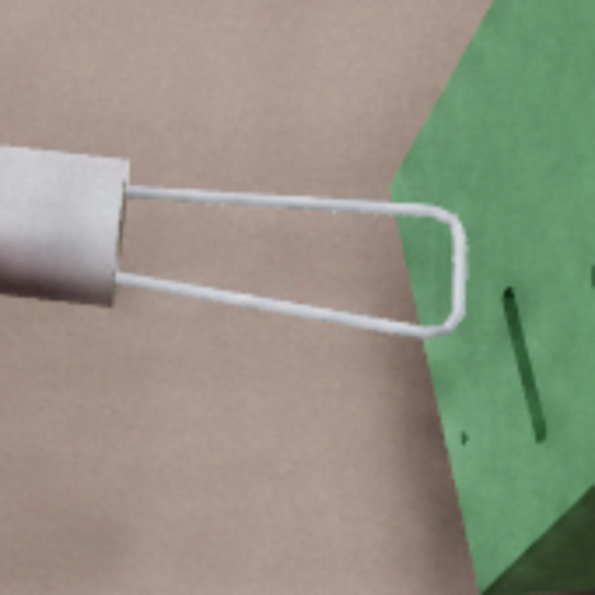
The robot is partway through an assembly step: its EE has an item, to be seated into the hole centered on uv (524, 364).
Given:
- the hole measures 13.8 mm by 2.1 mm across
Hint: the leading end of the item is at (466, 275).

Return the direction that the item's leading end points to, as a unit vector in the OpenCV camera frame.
[0.99, 0.10, 0.03]

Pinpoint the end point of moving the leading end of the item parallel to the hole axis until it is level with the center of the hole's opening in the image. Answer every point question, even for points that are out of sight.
(488, 275)

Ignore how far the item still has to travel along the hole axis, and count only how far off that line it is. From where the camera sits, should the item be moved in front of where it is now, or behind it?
in front

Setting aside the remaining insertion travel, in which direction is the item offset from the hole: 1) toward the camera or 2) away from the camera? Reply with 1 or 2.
2

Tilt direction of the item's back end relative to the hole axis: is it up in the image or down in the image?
Up

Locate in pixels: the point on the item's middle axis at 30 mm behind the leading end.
(102, 235)

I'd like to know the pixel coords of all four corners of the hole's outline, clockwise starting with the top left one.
(510, 282), (548, 436), (537, 448), (500, 295)

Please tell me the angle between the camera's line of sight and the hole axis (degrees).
63°

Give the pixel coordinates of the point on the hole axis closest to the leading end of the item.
(500, 364)

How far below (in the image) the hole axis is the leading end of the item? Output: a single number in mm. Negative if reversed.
-7.2

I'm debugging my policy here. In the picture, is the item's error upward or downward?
Upward

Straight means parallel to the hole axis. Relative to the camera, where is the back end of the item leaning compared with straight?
Away from the camera

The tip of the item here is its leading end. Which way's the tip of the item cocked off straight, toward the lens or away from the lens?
Toward

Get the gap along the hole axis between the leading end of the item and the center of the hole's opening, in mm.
2.0 mm

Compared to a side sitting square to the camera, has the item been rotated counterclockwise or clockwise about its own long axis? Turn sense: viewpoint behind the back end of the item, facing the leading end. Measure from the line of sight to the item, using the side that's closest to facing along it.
Counterclockwise

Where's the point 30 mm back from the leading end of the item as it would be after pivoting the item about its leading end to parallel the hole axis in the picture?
(109, 279)
